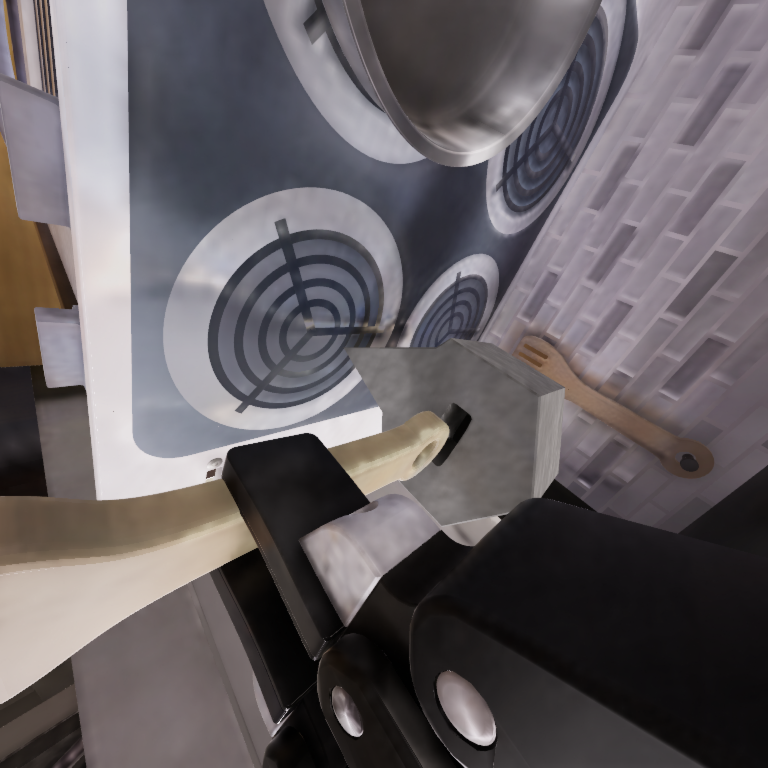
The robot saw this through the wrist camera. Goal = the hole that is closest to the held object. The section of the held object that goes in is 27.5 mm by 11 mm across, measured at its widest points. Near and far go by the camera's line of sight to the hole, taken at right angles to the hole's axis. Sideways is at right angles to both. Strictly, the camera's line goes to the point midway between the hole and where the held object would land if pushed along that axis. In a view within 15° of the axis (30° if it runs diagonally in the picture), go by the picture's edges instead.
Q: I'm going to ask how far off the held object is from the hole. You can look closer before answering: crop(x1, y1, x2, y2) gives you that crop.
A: crop(320, 340, 500, 520)
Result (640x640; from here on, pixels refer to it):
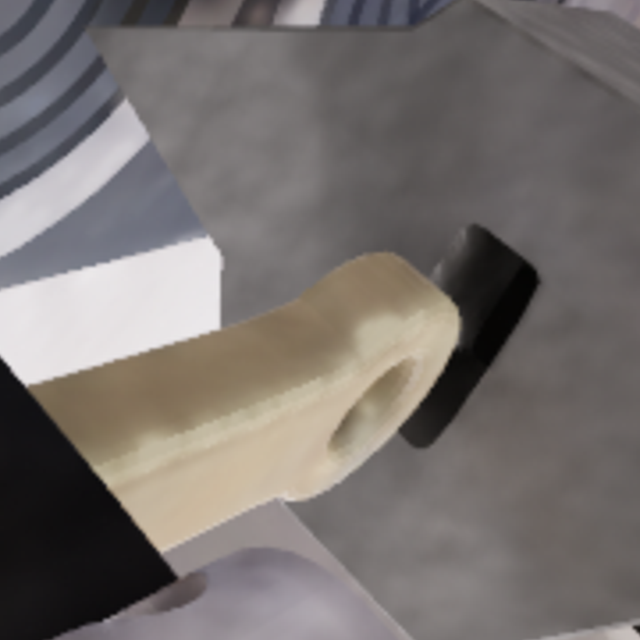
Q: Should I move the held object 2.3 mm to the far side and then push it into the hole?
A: No. That move goes the wrong way. Move the held object 2.3 mm to the near side. Then guide it straight in.
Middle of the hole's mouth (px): (446, 339)
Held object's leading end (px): (408, 351)
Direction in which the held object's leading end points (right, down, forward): [0.65, -0.05, 0.76]
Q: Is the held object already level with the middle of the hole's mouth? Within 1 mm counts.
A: No
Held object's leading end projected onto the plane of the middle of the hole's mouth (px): (430, 343)
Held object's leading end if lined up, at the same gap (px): (424, 347)
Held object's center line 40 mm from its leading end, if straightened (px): (181, 437)
